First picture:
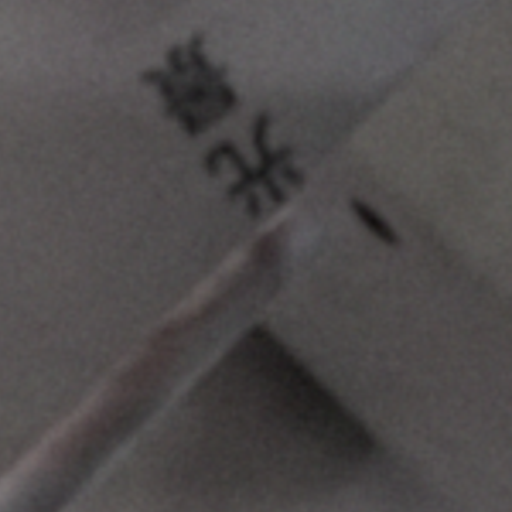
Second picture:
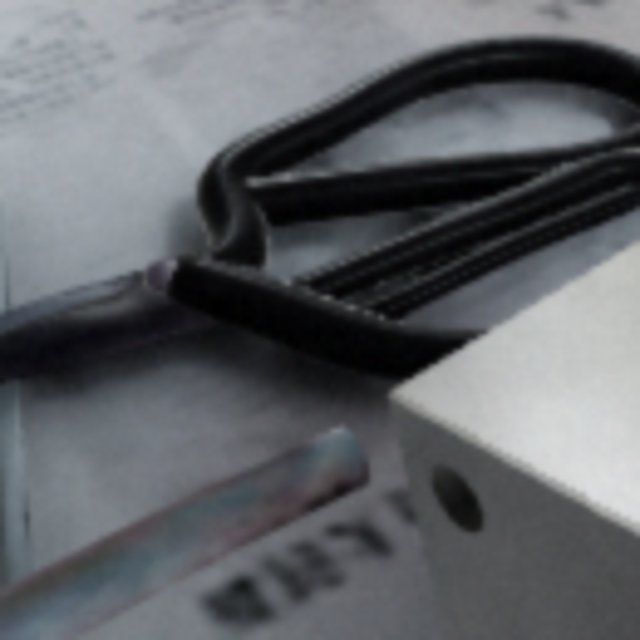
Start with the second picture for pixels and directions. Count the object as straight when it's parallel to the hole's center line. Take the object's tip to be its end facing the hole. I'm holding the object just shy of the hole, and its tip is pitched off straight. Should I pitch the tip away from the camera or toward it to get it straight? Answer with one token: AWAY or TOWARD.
TOWARD

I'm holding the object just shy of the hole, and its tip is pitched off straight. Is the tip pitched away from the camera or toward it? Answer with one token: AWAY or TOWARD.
AWAY

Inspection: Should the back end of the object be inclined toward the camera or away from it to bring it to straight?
The back end should be inclined 4° away from the camera.

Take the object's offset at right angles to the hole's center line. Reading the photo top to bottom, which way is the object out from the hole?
Toward the top

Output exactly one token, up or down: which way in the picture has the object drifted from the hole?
up

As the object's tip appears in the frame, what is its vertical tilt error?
Tip tilted down
